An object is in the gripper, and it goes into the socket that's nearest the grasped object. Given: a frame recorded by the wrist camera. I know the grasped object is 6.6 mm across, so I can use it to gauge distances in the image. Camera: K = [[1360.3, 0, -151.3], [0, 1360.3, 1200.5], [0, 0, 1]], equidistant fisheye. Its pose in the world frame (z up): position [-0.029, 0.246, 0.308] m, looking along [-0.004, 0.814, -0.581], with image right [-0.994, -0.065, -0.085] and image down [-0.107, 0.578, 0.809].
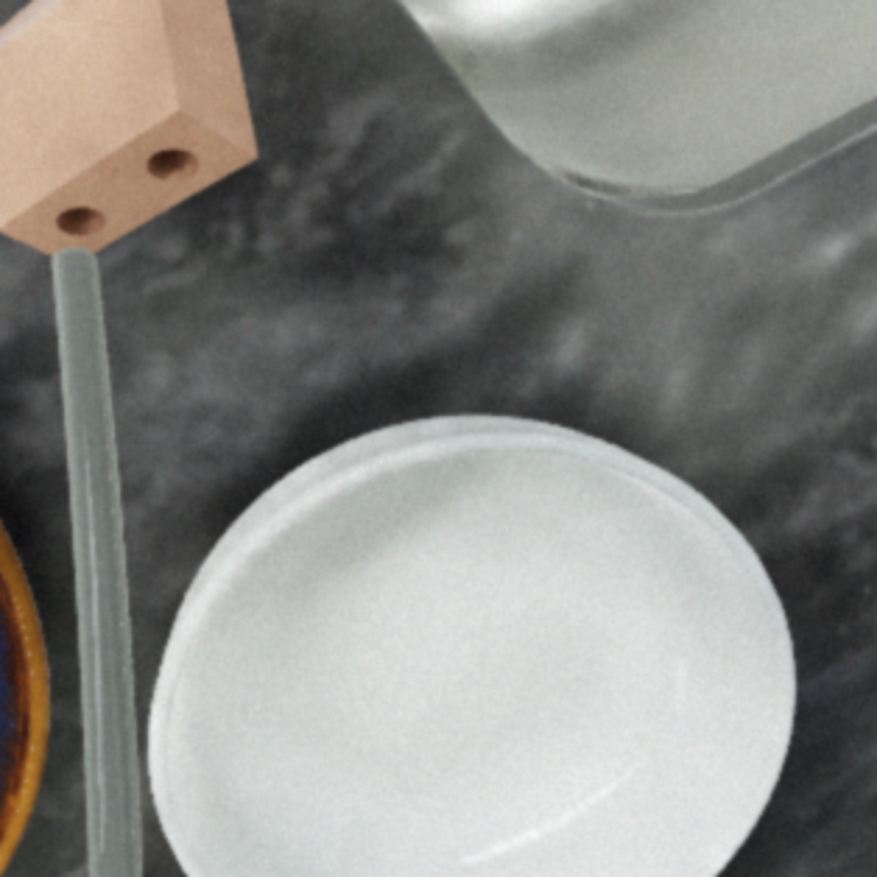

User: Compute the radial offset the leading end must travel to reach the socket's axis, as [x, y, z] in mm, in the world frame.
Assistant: [-0.4, -4.8, 3.8]
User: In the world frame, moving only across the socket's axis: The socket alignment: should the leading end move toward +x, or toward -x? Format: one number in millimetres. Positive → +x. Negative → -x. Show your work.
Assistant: Move to the right ≈ 1.6 mm, along [-0.97, -0.23, 0.03]
Move further from the camera ≈ -5.9 mm, along [-0.20, 0.75, -0.64]
x: 1.6 × -0.97 + -5.9 × -0.2 = -0.4 mm
Answer: -0.4
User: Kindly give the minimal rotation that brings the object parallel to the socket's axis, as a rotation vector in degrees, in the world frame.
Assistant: [-5, -1, 0]
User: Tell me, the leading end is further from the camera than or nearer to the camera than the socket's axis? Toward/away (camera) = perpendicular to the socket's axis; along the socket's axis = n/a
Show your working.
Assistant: Leading end at (74, 260), socket at (81, 221)
Gap along the axis ≈ 3.2 mm
Pushed straight in, it lands at (72, 244)
Its miss has a component of 22.6 px further from the camera
Scale that way ≈ 3.83 px/mm
Offset = 22.6 / 3.83 = 5.9 mm
Answer: Further
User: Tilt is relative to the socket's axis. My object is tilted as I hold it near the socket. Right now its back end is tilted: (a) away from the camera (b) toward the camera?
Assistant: b
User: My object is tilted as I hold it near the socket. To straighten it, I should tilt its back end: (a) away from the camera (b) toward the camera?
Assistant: a
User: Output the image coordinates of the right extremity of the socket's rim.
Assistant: (106, 220)
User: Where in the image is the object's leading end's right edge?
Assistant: (96, 259)
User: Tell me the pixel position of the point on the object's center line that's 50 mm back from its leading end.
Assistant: (98, 539)
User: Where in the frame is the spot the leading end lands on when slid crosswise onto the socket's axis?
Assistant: (83, 238)
